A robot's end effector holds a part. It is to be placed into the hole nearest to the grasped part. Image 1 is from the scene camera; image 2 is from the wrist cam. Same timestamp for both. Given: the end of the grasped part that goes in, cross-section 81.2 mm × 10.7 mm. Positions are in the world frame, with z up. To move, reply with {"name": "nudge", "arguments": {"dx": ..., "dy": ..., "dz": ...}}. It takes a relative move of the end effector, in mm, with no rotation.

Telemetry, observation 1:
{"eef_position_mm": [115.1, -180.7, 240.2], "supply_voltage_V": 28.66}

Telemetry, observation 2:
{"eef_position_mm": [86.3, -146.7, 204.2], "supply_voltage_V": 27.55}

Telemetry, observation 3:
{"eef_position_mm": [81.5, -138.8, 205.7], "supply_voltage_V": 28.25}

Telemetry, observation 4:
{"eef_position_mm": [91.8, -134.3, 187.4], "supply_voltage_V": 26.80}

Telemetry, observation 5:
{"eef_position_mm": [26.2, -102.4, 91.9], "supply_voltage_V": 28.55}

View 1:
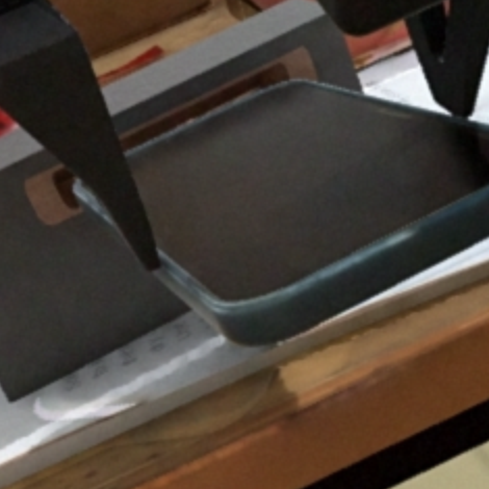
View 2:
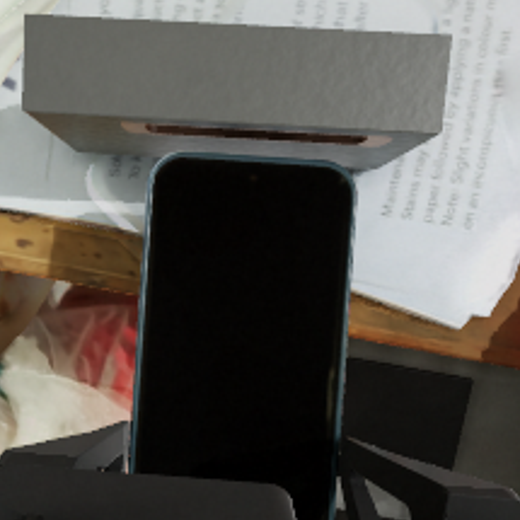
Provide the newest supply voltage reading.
28.55 V

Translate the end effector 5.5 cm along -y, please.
{"name": "nudge", "arguments": {"dx": 0.0, "dy": -55.0, "dz": 0.0}}
